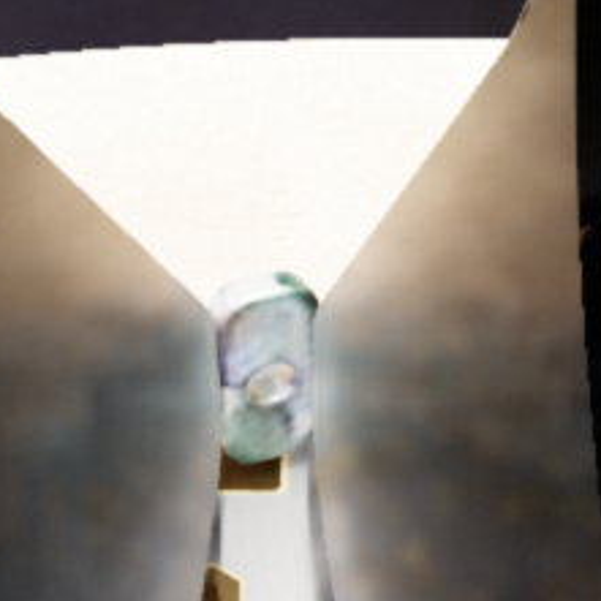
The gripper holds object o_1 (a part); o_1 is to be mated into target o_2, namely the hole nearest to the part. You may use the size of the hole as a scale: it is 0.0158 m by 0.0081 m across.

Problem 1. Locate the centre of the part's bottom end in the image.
(267, 448)

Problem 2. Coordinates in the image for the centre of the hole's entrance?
(221, 465)

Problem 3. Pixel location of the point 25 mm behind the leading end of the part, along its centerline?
(262, 287)

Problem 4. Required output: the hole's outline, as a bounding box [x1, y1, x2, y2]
[158, 440, 282, 491]

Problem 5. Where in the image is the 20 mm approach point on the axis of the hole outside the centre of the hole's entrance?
(206, 362)

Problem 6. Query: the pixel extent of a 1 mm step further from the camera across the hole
6.1

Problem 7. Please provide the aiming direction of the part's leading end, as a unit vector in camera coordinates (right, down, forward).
[0.02, 0.86, 0.51]

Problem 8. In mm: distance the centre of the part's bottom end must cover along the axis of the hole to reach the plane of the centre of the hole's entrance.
2.1 mm

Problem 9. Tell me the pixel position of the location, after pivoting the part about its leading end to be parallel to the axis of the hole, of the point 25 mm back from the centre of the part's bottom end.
(258, 308)

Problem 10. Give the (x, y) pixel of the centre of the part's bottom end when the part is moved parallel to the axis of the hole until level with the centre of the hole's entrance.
(268, 458)

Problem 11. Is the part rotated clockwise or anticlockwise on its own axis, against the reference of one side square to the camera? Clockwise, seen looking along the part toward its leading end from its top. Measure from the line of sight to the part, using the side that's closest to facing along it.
anticlockwise

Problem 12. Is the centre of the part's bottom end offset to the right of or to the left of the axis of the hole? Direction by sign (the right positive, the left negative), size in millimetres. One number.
6.3

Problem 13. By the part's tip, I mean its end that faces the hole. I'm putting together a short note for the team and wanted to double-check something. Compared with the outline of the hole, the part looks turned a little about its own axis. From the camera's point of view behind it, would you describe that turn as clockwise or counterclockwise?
Counterclockwise

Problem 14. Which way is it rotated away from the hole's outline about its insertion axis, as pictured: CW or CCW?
CCW

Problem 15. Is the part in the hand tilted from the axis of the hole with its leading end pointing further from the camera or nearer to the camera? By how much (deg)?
nearer, 8°

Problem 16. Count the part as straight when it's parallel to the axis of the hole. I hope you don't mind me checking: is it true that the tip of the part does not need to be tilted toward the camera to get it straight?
Yes

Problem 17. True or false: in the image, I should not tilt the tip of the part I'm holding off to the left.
True

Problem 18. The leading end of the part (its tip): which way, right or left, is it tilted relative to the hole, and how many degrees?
Left, 2°
